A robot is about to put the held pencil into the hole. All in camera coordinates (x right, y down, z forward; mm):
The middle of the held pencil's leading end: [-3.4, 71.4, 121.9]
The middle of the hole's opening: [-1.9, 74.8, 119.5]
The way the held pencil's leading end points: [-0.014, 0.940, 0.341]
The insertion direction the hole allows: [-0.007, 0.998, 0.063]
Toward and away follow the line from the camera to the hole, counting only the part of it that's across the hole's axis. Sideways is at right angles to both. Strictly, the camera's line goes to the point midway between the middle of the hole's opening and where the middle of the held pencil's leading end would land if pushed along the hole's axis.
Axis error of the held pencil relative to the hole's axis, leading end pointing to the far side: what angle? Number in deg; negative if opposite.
+16
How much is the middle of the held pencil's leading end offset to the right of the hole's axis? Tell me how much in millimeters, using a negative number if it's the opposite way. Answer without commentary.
-1.5
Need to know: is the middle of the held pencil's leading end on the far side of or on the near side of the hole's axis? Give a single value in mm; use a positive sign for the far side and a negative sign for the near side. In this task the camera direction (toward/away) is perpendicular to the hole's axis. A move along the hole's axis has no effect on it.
+2.7
